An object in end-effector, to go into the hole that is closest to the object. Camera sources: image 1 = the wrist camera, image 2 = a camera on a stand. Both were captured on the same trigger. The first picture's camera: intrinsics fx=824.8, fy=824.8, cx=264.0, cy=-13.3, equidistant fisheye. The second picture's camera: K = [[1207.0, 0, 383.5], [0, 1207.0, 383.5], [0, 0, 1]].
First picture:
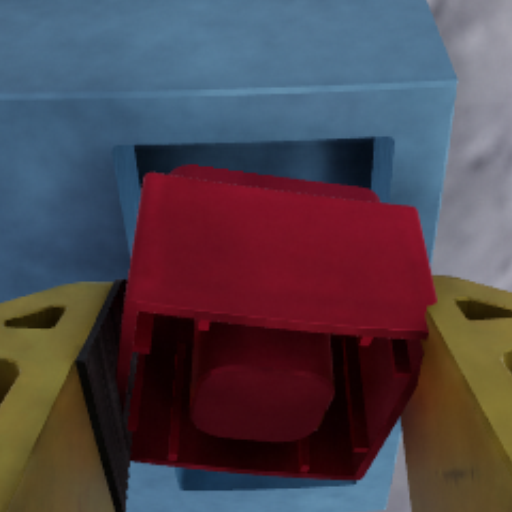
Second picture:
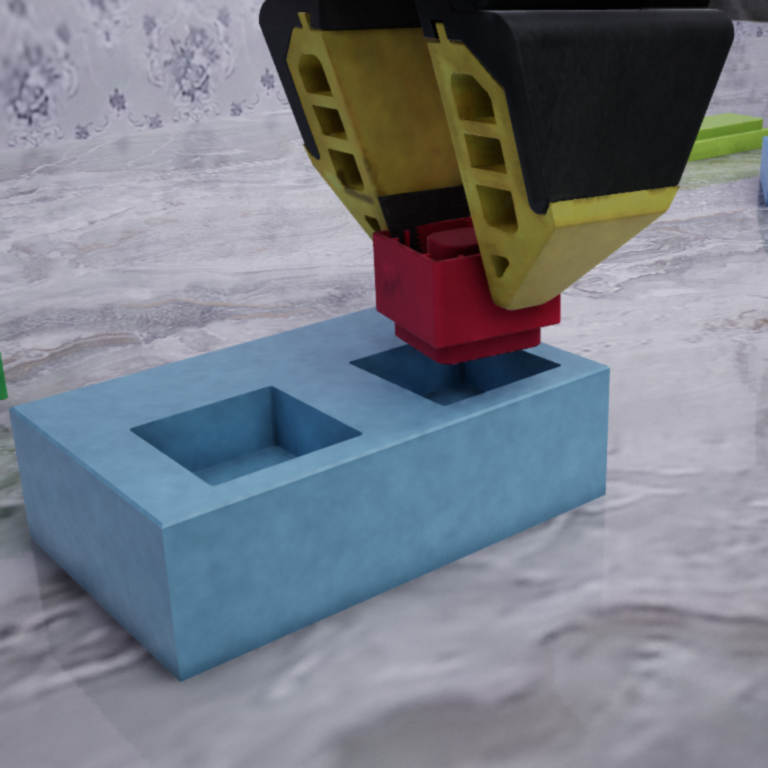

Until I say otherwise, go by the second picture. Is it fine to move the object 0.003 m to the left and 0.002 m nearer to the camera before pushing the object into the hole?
Not yet. Roll the object 12.2 deg anticlockwise, as seen from its tail end. Then make that move, and guide it straight in.
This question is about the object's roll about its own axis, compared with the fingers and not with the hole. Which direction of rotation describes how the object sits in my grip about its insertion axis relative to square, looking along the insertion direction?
Clockwise
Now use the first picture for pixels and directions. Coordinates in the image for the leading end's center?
[259, 250]
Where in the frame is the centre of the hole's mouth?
[256, 242]
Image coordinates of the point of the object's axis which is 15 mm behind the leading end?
[259, 341]
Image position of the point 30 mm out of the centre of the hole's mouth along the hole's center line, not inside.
[261, 428]
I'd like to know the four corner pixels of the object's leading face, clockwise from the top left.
[168, 158], [386, 187], [334, 323], [146, 300]
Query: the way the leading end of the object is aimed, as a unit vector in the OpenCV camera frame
[-0.01, -0.47, 0.88]
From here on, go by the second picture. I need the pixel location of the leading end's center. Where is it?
[466, 339]
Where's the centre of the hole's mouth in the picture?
[453, 363]
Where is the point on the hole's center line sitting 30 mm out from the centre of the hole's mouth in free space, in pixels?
[451, 238]
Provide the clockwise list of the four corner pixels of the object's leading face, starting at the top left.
[390, 333], [488, 314], [546, 345], [442, 367]
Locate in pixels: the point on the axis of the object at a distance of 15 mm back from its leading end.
[465, 277]
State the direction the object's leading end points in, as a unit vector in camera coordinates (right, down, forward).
[0.05, 0.93, 0.37]
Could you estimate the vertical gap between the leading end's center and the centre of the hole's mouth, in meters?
0.005
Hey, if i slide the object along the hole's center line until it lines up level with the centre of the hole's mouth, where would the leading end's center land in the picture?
[466, 360]
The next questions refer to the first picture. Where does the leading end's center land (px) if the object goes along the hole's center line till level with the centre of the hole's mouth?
[258, 222]
